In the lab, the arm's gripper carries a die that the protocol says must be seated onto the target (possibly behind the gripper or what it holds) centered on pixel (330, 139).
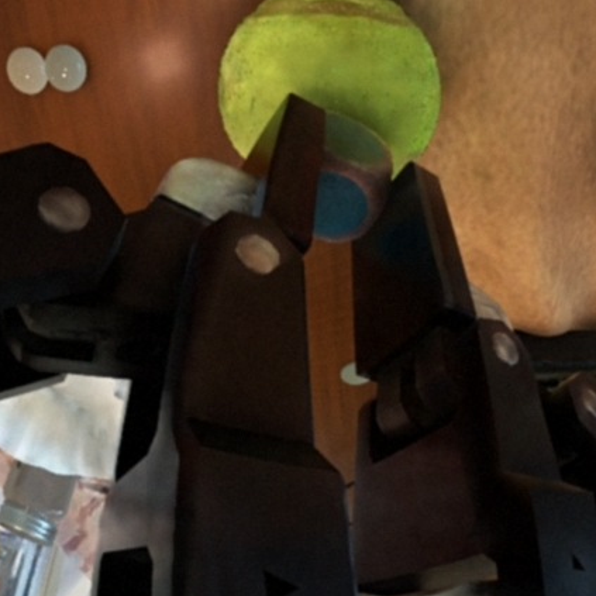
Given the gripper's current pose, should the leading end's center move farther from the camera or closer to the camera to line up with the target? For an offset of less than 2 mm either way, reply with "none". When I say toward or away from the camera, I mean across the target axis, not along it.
none

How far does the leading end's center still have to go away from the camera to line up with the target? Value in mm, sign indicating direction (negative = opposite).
0

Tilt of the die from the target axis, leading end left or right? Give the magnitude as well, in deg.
1° left

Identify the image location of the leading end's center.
[332, 150]

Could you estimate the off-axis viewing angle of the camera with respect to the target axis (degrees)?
27

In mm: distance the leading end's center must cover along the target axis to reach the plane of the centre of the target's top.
5 mm

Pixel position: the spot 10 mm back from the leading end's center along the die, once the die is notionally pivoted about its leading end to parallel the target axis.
[332, 173]

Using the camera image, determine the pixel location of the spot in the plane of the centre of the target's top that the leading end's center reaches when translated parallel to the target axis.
[332, 140]

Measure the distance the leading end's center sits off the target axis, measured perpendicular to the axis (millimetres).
1
